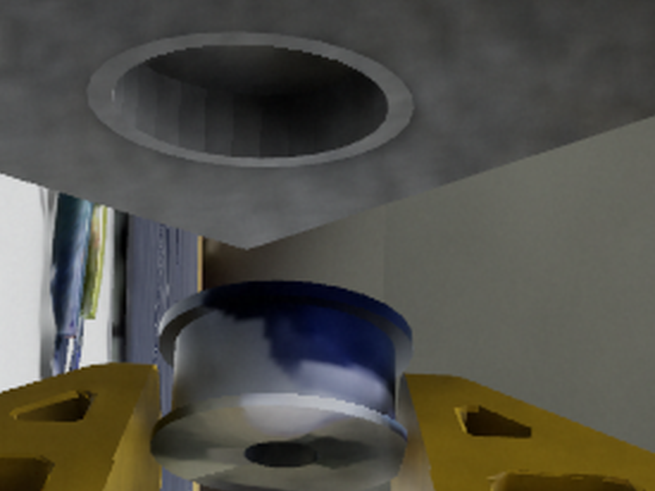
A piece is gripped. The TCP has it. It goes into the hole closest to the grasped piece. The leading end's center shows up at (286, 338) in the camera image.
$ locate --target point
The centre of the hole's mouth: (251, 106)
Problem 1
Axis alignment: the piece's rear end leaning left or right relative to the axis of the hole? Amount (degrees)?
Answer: 1° left
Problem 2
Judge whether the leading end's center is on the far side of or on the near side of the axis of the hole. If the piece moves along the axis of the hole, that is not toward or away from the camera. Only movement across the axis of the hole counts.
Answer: far side
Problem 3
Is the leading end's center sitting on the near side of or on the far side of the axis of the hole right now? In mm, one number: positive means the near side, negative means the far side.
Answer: -4.7
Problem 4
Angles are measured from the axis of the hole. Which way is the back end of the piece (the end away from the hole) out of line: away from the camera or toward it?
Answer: Toward it
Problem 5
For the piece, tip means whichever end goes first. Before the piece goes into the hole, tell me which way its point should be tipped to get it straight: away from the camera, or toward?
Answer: Toward
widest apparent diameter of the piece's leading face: 254 px
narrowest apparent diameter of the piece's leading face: 107 px
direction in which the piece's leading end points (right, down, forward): [0.01, -0.92, 0.39]
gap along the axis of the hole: 19.3 mm
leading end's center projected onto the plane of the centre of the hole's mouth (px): (291, 129)
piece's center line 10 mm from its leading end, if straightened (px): (283, 451)
